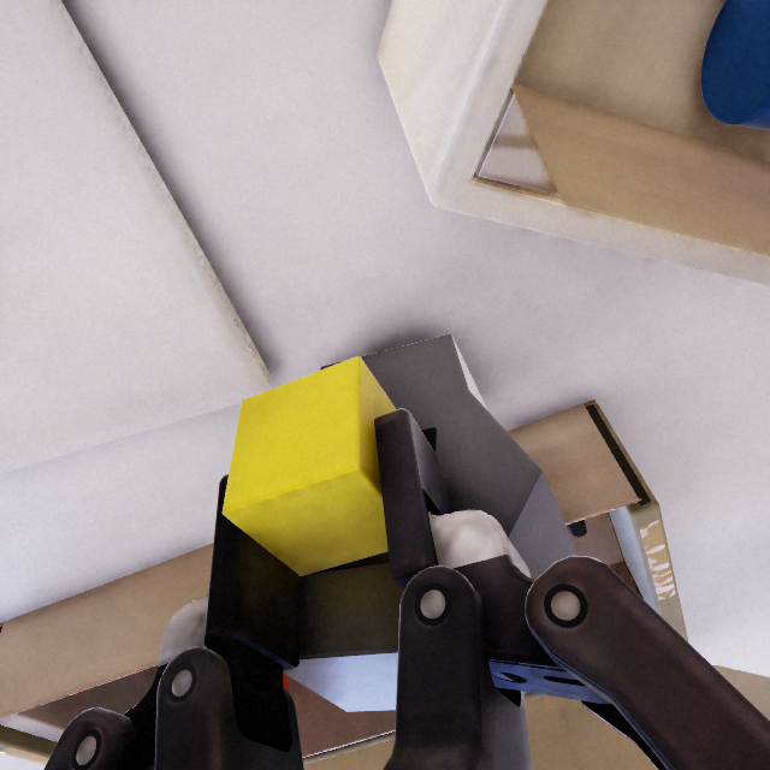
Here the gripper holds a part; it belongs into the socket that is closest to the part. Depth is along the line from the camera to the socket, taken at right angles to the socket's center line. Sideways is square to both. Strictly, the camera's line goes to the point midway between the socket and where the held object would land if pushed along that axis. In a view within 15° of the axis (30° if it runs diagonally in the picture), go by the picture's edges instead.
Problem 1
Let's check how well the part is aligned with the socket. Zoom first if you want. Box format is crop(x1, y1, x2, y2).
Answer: crop(210, 360, 540, 690)
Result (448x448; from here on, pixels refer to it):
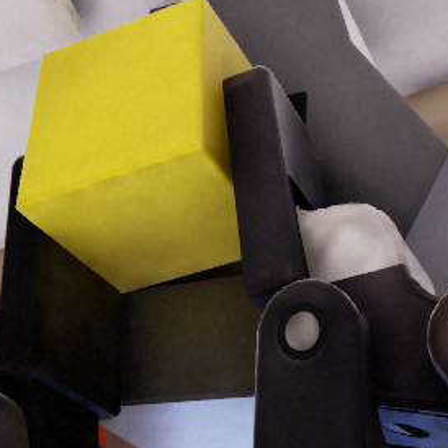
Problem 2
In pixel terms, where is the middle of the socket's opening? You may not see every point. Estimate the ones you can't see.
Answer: [213, 188]
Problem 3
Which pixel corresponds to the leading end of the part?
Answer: [201, 193]
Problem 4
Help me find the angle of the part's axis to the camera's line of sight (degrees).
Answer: 41.6
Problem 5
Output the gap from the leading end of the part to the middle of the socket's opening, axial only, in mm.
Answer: 1
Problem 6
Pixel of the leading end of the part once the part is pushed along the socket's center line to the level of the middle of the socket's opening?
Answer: [203, 196]
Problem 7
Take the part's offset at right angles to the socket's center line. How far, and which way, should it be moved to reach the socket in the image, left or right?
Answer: 2 mm right
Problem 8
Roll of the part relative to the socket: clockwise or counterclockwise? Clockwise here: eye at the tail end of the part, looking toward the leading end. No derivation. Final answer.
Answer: counterclockwise
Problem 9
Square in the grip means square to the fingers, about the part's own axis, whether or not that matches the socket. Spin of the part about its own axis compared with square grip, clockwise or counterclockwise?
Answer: clockwise
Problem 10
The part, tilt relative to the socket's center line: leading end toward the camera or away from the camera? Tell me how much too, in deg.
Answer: 1.1 degrees toward
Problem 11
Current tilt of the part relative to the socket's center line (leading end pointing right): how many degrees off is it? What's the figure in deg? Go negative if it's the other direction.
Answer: 0.7
